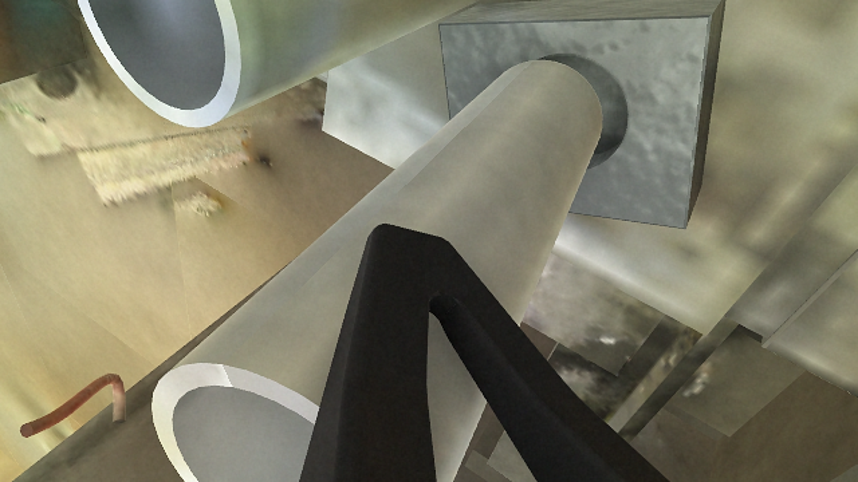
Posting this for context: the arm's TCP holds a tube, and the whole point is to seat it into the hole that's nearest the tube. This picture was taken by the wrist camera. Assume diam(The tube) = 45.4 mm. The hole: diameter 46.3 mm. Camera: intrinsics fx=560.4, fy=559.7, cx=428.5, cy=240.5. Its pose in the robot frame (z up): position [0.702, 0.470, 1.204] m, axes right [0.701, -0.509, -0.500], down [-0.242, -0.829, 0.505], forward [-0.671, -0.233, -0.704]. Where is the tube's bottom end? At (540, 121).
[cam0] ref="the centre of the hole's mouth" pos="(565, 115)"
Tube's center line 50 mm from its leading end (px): (502, 173)
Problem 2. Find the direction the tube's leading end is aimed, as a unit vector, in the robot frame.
[-0.14, 0.02, -0.99]
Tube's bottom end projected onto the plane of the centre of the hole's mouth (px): (546, 115)
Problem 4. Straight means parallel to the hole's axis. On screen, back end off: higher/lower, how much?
Higher, 4°
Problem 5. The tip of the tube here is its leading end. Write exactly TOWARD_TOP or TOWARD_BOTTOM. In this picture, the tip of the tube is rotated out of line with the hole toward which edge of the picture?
TOWARD_BOTTOM
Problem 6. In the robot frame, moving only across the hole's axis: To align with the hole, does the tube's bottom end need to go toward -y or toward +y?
-y
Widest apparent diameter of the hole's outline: 123 px
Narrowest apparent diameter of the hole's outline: 115 px
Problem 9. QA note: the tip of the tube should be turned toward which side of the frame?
Right
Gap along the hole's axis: 6.6 mm
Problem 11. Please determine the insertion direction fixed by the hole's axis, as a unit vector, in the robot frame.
[0.00, 0.00, -1.00]
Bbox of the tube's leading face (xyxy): [483, 60, 602, 177]
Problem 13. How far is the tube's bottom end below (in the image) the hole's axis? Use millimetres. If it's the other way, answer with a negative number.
1.6
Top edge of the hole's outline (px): (574, 53)
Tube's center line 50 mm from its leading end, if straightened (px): (482, 177)
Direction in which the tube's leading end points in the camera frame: [0.39, -0.49, 0.78]
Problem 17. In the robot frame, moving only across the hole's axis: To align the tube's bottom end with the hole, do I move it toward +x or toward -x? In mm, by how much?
+x, 6.8 mm
